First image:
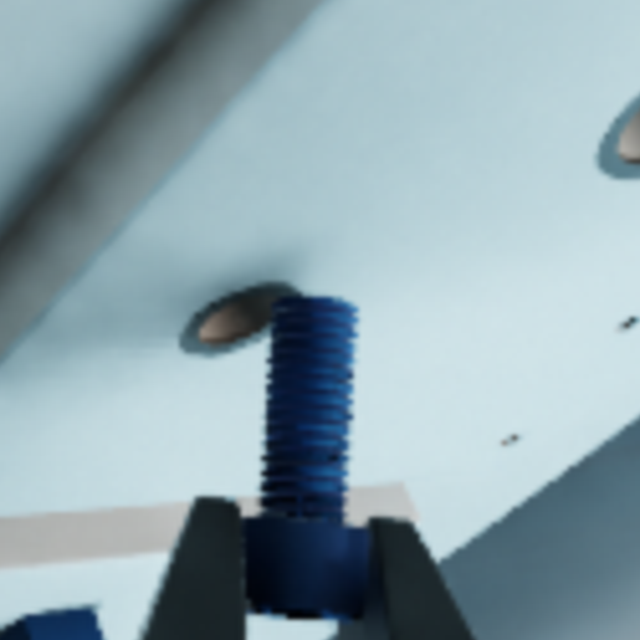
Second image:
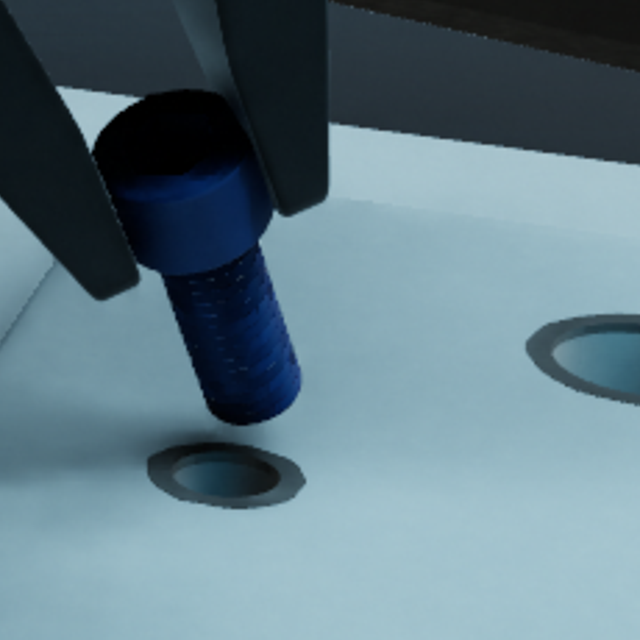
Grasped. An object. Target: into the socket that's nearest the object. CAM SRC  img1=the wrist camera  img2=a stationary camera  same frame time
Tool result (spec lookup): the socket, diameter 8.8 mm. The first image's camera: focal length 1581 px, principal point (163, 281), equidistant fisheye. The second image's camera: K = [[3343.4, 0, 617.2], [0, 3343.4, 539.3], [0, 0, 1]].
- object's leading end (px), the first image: (315, 306)
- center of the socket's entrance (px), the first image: (241, 320)
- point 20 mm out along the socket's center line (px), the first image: (324, 503)
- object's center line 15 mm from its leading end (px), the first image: (303, 468)
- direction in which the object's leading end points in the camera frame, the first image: [0.09, -0.96, 0.26]
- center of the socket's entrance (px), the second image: (226, 474)
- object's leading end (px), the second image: (255, 392)
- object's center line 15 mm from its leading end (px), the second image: (212, 267)
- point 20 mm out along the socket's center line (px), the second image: (242, 243)
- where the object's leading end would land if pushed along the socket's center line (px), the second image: (252, 436)
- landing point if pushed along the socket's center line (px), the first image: (298, 270)

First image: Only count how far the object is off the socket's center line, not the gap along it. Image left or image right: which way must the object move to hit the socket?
Image left

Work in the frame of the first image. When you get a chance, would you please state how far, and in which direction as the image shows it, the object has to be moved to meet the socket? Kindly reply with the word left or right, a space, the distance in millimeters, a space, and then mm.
left 7 mm

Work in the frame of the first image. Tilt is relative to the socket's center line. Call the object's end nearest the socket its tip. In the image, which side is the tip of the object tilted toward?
Right

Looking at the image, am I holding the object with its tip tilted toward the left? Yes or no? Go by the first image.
No

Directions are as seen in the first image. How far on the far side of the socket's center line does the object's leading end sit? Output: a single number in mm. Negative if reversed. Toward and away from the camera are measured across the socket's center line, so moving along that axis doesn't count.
-5

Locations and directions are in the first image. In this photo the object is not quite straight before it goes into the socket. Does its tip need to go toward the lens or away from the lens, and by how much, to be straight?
Away from the lens, 8°
